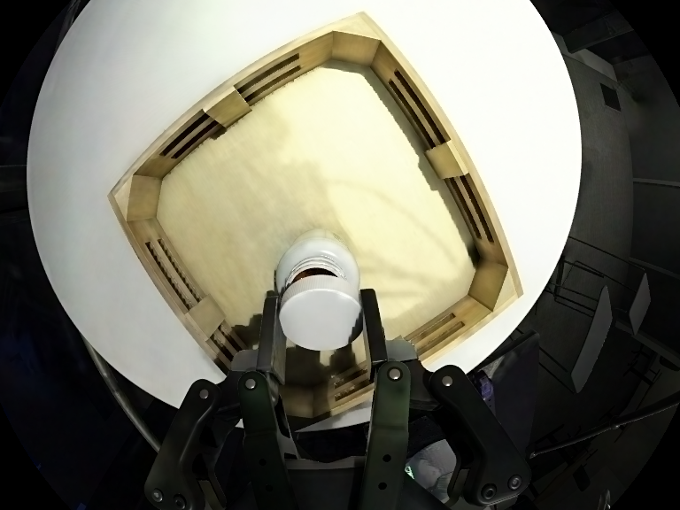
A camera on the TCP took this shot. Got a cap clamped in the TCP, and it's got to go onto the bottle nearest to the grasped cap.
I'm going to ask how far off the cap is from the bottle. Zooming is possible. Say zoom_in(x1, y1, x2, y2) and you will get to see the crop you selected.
zoom_in(280, 220, 400, 340)
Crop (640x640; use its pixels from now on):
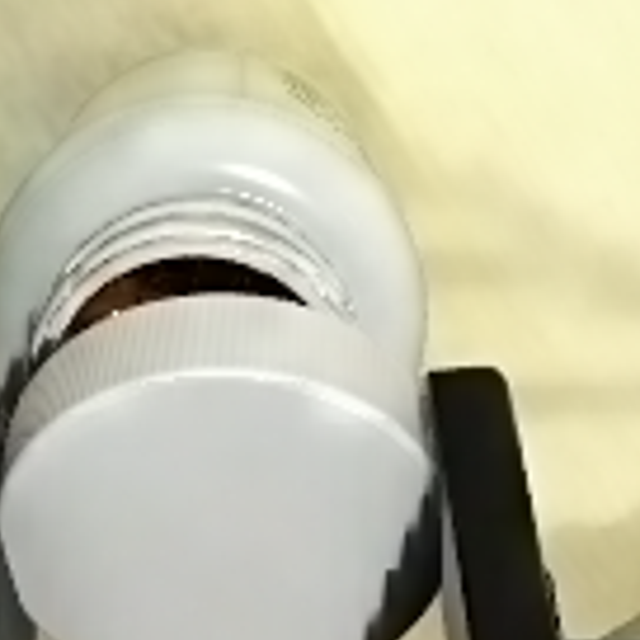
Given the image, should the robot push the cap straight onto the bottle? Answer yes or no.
No. Swing the cap's back end 18° to the near side, pivoting on its leading end. Shift the cap 3.1 mm left. Then slide it straight on.
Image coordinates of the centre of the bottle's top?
(196, 401)
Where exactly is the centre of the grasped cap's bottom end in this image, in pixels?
(224, 472)
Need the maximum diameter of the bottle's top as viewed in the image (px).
330
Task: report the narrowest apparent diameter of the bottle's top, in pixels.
306
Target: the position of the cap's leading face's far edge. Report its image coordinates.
(215, 618)
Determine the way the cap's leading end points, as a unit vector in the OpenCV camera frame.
[-0.05, -0.50, 0.87]
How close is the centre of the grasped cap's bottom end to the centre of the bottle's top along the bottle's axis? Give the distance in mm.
18.5 mm
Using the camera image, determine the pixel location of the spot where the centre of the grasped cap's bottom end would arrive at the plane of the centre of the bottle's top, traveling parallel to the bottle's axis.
(225, 402)
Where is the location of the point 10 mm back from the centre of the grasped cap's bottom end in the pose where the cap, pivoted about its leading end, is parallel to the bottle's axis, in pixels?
(223, 518)
